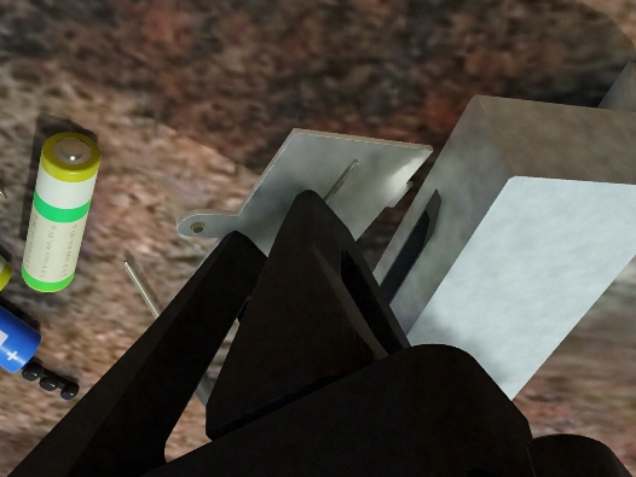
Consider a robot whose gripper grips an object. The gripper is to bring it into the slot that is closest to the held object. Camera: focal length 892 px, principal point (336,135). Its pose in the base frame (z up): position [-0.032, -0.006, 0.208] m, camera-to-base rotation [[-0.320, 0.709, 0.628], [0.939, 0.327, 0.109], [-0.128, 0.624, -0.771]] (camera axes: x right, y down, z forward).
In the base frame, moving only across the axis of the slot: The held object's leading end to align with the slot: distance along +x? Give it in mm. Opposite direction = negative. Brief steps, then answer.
Move toward the bottom of the picture ≈ 15.9 mm, along [0.61, 0.28, 0.74]
Move to the far side ≈ 2.4 mm, along [0.79, -0.22, -0.57]
x: 15.9 × 0.61 + 2.4 × 0.79 = 11.6 mm
Answer: 11.6
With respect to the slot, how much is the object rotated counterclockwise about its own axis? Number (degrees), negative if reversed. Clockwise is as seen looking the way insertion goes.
-4
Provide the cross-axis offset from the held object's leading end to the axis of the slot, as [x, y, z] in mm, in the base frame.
[11.6, 4.0, 10.3]
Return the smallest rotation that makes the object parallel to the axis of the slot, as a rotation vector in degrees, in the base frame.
[6, 3, 8]
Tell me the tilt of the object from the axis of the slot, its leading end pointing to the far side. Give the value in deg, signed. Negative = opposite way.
10
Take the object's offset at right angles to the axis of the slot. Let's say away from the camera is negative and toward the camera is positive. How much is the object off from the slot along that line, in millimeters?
+2.4 mm
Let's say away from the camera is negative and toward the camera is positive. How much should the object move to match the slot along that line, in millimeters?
-2.4 mm
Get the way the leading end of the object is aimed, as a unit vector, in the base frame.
[0.15, 0.88, -0.45]
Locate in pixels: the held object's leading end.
(368,234)
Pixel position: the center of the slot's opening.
(376,309)
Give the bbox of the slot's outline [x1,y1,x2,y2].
[332, 211, 426, 383]
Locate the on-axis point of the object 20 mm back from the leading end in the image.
(288,229)
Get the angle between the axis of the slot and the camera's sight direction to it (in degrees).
65 degrees
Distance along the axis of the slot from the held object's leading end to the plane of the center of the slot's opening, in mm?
3.3 mm
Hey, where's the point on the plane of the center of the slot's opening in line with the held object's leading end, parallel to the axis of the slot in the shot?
(382,234)
